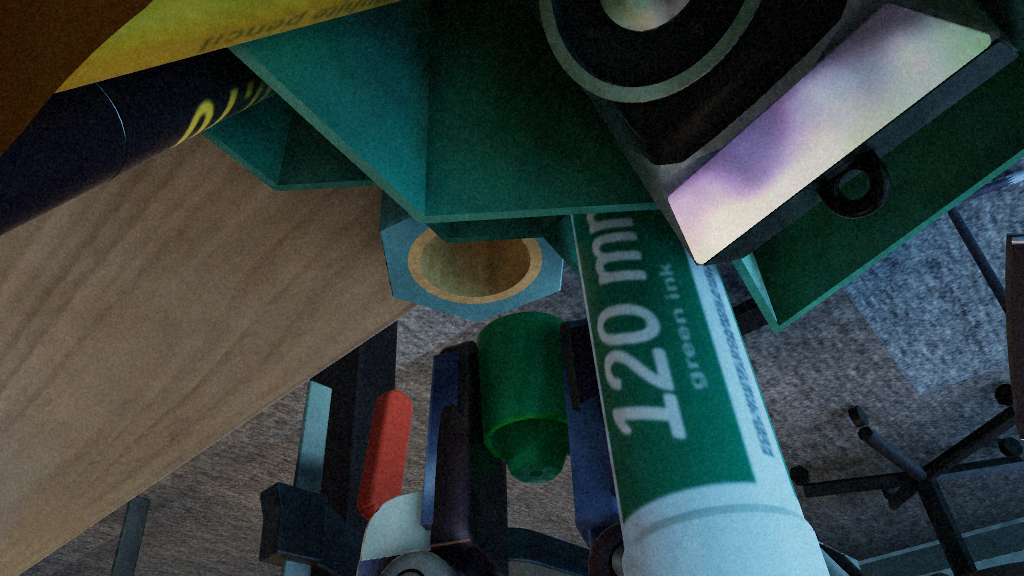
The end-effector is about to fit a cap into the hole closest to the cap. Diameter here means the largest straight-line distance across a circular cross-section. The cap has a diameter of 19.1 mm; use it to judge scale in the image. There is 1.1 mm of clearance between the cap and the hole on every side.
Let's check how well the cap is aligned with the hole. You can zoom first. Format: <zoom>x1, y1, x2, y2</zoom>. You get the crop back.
<zoom>320, 90, 770, 540</zoom>
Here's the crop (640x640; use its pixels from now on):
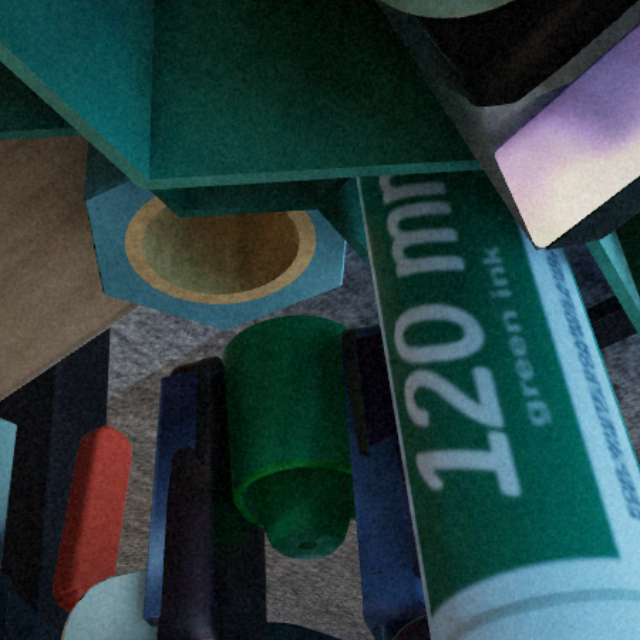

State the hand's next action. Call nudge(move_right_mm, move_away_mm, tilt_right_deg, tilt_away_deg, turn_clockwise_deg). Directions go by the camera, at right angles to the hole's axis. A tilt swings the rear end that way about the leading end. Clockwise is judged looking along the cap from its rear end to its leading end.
nudge(-8.9, -7.9, 0, 1, 0)
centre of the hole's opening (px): (221, 246)
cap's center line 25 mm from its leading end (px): (306, 531)
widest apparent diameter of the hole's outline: 157 px
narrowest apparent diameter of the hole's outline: 102 px
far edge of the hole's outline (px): (225, 294)
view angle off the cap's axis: 55 degrees
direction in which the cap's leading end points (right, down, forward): [-0.05, -0.77, 0.64]
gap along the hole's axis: 14 mm
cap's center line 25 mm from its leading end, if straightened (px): (307, 533)
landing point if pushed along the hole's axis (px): (287, 278)
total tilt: 1 degree
